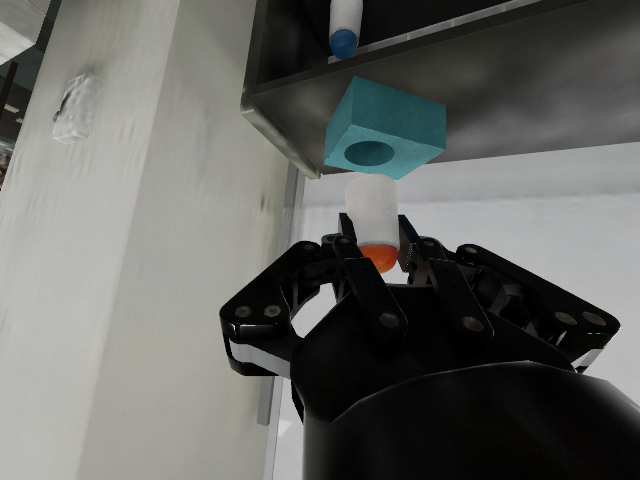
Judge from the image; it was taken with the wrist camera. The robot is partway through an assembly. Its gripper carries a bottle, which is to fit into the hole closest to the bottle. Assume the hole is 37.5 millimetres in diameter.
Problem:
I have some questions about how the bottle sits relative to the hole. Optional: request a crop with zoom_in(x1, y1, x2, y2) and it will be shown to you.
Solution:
zoom_in(300, 60, 510, 270)
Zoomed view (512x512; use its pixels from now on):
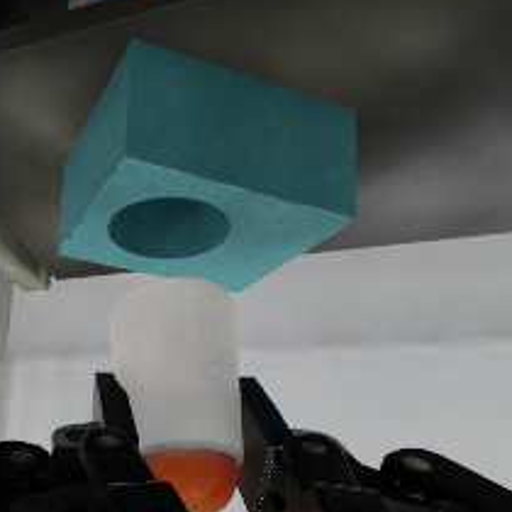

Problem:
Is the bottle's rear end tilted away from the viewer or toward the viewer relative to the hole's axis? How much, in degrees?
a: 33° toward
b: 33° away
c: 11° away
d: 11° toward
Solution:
d

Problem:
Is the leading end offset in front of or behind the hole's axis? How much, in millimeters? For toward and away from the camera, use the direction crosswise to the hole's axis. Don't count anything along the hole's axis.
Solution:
In front, 14.0 mm

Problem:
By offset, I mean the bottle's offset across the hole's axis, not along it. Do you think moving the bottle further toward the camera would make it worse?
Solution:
Yes

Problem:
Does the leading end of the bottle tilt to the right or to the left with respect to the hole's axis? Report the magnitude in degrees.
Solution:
Left, 5°

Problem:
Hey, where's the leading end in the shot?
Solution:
[170, 311]

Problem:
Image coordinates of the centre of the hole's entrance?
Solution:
[168, 230]

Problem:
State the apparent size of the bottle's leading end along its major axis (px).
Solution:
126 px

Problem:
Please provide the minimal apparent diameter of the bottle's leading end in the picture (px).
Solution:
67 px

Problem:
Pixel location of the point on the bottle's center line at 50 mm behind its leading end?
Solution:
[181, 483]

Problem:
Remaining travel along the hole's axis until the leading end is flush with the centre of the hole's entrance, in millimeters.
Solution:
32.1 mm

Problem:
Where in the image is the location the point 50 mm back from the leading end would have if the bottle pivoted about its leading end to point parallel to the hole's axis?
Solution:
[161, 490]

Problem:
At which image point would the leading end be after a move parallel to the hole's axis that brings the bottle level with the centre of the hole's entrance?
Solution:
[176, 206]
